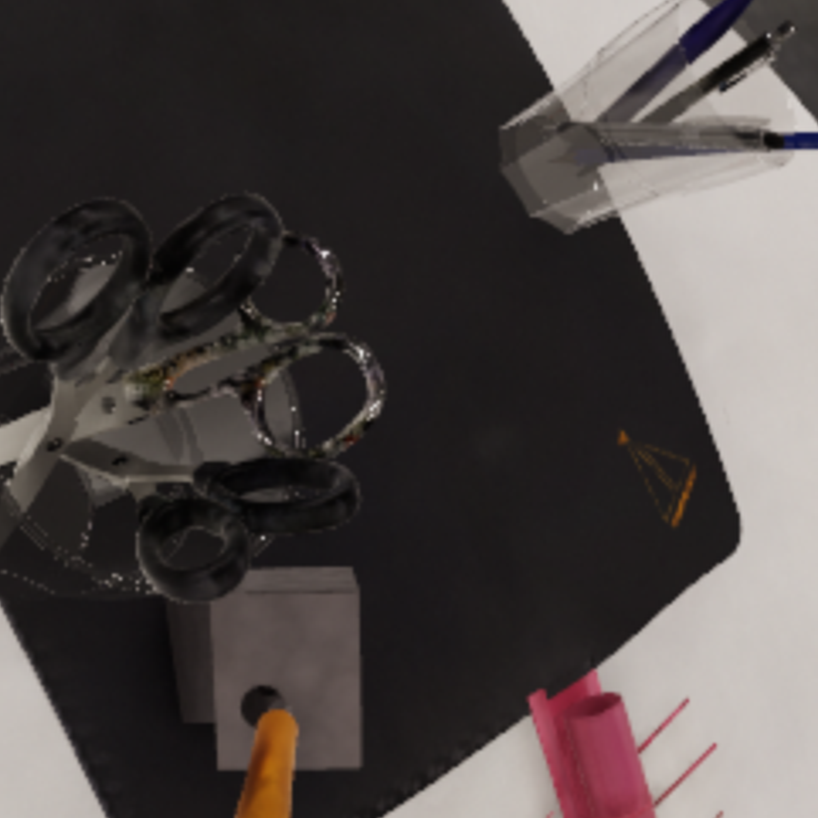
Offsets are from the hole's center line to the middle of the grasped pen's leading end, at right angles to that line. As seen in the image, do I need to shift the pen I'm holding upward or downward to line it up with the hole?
downward
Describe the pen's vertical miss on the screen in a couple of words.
Too far up
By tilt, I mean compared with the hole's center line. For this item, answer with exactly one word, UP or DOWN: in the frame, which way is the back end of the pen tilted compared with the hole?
DOWN
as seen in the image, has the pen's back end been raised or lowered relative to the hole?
it's been lowered.
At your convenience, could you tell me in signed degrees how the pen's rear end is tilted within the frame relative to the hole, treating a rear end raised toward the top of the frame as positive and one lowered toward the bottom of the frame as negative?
-7°
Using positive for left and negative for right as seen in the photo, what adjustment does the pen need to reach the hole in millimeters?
+4.8 mm
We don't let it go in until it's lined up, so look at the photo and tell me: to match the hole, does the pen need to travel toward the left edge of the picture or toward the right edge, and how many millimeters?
Toward the left edge, 4.8 mm
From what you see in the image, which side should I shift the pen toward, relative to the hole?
The left
